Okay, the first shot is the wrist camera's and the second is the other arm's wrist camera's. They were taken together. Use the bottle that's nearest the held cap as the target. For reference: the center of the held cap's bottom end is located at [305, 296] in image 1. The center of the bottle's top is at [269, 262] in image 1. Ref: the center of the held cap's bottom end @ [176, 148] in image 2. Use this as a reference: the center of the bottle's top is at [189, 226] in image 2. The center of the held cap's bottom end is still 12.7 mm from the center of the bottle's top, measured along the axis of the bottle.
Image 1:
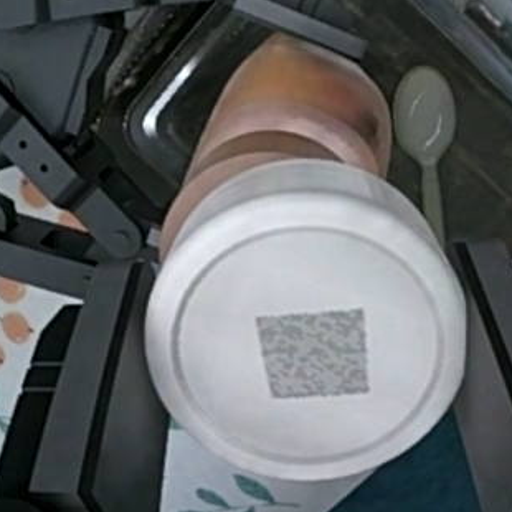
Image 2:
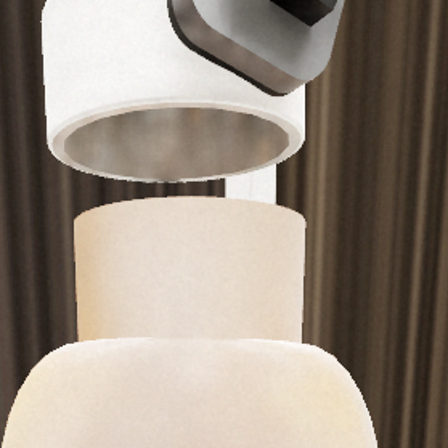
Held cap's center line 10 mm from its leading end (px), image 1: [307, 328]
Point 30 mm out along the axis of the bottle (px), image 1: [261, 356]
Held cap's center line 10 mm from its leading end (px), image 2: [174, 77]
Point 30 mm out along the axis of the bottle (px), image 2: [188, 5]
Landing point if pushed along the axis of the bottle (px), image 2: [177, 234]
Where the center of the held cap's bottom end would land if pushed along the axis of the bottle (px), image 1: [304, 263]

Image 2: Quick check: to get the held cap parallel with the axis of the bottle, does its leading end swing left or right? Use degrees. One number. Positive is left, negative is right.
1

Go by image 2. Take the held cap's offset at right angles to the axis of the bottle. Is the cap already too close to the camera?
No

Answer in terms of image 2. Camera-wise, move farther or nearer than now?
Nearer

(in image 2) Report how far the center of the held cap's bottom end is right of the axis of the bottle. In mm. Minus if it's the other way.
-2.0

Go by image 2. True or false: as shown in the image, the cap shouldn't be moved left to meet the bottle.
True
